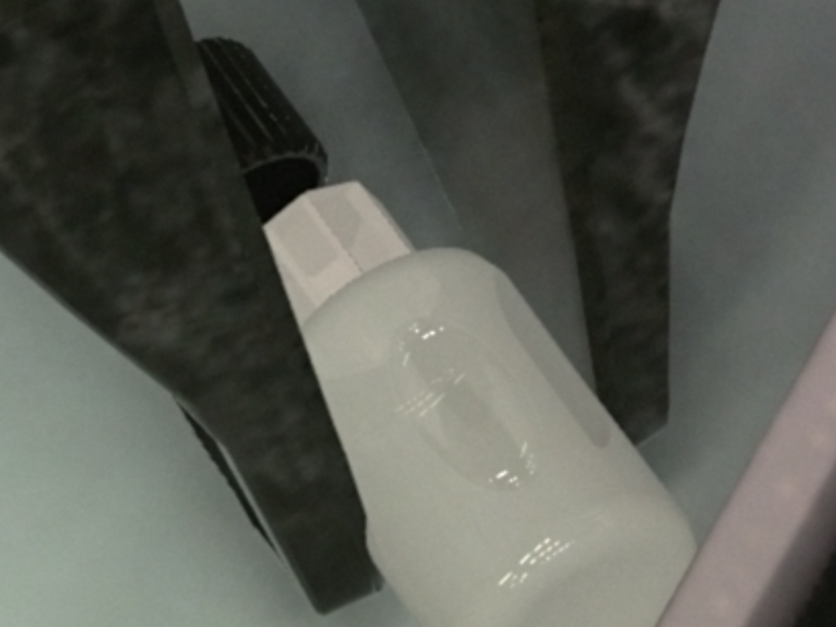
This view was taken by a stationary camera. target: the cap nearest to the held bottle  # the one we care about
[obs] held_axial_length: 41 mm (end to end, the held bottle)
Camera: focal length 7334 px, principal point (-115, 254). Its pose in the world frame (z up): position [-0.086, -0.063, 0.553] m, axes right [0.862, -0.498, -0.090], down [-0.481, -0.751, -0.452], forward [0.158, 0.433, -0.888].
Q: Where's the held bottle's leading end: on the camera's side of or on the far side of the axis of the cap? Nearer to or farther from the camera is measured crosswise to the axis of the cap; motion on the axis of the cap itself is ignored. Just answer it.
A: Camera's side
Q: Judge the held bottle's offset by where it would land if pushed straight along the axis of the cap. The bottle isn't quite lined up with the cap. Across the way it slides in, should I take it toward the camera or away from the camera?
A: away
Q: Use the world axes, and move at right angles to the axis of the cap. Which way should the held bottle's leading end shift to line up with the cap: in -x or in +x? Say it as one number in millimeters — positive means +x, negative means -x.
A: -1.3
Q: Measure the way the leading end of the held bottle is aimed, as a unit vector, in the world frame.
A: [0.02, 0.99, -0.15]
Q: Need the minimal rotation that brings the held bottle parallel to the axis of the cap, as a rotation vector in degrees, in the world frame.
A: [9, 0, 1]
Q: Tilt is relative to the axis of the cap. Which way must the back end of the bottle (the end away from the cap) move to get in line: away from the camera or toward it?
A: Away from the camera
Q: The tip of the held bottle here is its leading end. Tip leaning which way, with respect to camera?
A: Away from the camera.
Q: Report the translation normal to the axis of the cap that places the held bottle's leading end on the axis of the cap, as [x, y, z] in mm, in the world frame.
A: [-1.3, 0.0, -8.4]
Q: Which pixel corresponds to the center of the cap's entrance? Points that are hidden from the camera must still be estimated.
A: (244, 215)
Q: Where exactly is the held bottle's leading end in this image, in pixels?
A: (311, 239)
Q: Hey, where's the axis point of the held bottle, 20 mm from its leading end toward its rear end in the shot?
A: (443, 420)
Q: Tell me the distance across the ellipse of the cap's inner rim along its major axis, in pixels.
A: 176
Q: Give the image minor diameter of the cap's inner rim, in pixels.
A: 72
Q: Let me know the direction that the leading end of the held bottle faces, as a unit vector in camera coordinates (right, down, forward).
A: [-0.46, -0.68, 0.57]
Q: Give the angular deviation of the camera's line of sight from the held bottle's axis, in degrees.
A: 57
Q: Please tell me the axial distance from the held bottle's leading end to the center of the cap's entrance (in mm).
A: 8.4
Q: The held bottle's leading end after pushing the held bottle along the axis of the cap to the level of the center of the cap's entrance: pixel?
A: (254, 157)
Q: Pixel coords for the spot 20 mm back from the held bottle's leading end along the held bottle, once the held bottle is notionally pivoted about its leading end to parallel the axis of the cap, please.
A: (450, 438)
